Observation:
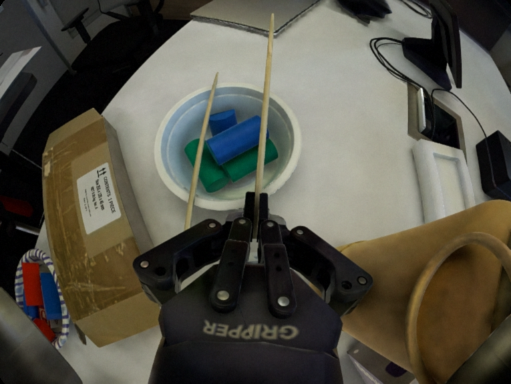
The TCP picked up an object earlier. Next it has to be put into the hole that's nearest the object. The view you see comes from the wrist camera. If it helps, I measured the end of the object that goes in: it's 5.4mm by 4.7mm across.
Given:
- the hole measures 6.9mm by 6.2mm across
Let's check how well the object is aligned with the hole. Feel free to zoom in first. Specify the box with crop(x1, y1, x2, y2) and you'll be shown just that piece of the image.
crop(190, 190, 290, 290)
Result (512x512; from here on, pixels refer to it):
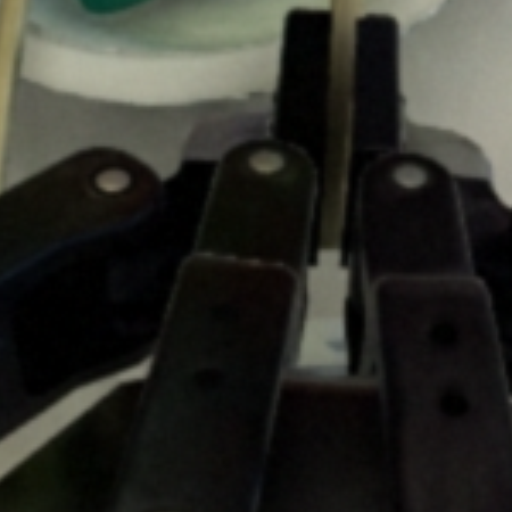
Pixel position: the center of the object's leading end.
[327, 247]
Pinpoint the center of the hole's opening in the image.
[347, 345]
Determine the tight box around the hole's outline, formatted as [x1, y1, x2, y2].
[321, 338, 374, 352]
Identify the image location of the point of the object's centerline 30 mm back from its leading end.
[344, 57]
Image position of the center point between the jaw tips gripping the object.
[342, 61]
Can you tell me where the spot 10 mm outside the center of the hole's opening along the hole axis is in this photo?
[352, 288]
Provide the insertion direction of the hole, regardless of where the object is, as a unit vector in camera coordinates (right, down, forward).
[-0.09, 1.00, 0.03]
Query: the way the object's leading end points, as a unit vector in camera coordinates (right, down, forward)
[-0.08, 1.00, 0.01]
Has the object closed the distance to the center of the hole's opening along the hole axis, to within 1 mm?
no
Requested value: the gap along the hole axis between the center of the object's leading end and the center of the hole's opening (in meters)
0.0184 m
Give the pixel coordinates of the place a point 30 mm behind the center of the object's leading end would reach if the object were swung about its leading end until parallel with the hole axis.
[344, 58]
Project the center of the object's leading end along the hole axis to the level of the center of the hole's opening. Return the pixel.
[318, 356]
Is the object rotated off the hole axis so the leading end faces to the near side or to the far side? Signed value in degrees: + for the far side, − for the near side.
-1
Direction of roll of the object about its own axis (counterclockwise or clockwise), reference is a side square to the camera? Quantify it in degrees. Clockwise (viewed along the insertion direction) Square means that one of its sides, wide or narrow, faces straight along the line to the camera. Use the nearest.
Hard to tell from this view: somewhere between 7° clockwise and 40° counterclockwise. I'd look again from closer, or from another side.
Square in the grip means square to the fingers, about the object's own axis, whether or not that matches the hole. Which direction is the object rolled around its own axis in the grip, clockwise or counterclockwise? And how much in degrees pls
Unclear from this view: probably between 8° clockwise and 39° counterclockwise. I'd look again from closer, or from another side.
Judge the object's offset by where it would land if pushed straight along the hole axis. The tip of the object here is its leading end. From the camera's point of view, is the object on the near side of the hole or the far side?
The near side.
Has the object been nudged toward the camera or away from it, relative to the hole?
Toward it
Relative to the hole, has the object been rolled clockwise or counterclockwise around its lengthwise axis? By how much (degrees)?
Unclear from this view: somewhere between 44° clockwise and 3° counterclockwise. I'd look again from closer, or from another side.
